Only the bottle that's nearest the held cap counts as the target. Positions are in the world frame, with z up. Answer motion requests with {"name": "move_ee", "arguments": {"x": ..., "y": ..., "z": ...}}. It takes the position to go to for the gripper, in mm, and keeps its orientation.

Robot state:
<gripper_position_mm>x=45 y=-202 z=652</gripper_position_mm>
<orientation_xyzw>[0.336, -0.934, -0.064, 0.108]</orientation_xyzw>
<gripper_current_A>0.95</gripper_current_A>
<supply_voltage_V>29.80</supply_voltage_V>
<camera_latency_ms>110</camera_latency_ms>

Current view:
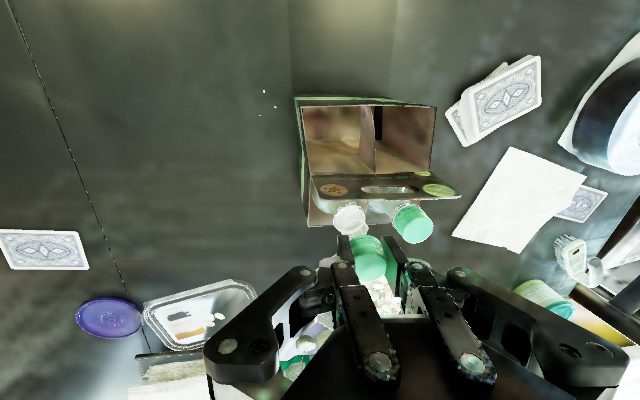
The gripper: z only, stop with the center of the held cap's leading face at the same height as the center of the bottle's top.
{"name": "move_ee", "arguments": {"x": 45, "y": -202, "z": 632}}
